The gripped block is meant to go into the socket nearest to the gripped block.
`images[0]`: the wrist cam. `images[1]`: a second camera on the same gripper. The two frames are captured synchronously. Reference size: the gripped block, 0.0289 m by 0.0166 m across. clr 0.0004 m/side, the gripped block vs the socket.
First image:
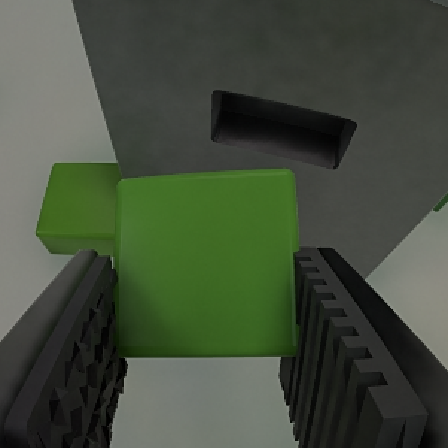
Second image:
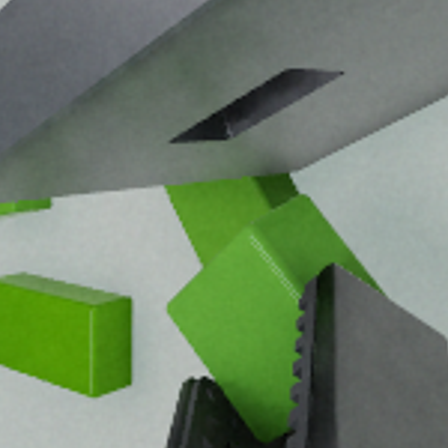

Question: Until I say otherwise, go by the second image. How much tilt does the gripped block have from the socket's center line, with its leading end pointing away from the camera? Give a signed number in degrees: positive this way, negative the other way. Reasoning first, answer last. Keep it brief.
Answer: If it were straight, the gripped block would be seen about 84° from end-on
It's seen about 83° from end-on
Its rear end leans 84 - 83 = 1° towards the camera, so its leading end points away from the camera
=> 1
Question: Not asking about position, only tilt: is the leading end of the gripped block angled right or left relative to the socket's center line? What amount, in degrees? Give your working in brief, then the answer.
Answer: Leading end at (231, 249)
10 mm back along its center line: (267, 297)
If it were straight, that would be at (251, 306)
The difference has a component of 18.5 px right
At about 6.0 px/mm, that's 18.5 / 6.0 = 3.1 mm
Its rear end leans asin(3.1 / 10) = 18° that way, so its leading end points left
=> Left, 18°
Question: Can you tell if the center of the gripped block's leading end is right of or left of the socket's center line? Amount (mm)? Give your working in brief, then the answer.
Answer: Leading end at (231, 249), socket at (255, 108)
Gap along the axis ≈ 21.7 mm
Pushed straight in, it lands at (192, 132)
Its miss has a component of 67.6 px left
Scale that way ≈ 5.73 px/mm
Offset = 67.6 / 5.73 = 11.8 mm
=> Left, 11.8 mm
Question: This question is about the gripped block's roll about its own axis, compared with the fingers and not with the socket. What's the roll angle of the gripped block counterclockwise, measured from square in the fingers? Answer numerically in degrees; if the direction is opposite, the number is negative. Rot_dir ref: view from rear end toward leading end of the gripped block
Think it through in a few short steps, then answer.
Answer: Across its leading end, its midline runs from (199, 268) to (261, 232)
Square in the fingers, that would run from (203, 265) to (257, 236)
So it's rolled about 8° counterclockwise
=> 8
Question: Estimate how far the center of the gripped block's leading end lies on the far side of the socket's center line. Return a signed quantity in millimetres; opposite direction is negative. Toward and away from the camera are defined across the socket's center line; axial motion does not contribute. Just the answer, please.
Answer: 1.7
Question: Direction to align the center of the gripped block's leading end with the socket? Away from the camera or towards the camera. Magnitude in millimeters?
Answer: Towards, 1.7 mm
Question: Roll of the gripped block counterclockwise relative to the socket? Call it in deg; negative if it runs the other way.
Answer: 7
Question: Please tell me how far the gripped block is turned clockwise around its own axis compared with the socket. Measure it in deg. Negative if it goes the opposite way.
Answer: -7
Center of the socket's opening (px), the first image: (279, 131)
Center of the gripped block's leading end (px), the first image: (208, 188)
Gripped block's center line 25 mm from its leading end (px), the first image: (210, 333)
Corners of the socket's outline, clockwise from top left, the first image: (212, 88), (359, 122), (336, 170), (210, 141)
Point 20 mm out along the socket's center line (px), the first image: (263, 210)
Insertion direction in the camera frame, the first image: [0.24, -0.93, 0.29]
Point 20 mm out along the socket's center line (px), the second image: (294, 216)
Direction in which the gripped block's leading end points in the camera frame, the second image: [-0.60, -0.77, 0.20]
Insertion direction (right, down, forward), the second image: [-0.33, -0.92, 0.22]
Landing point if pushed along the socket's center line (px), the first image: (233, 101)
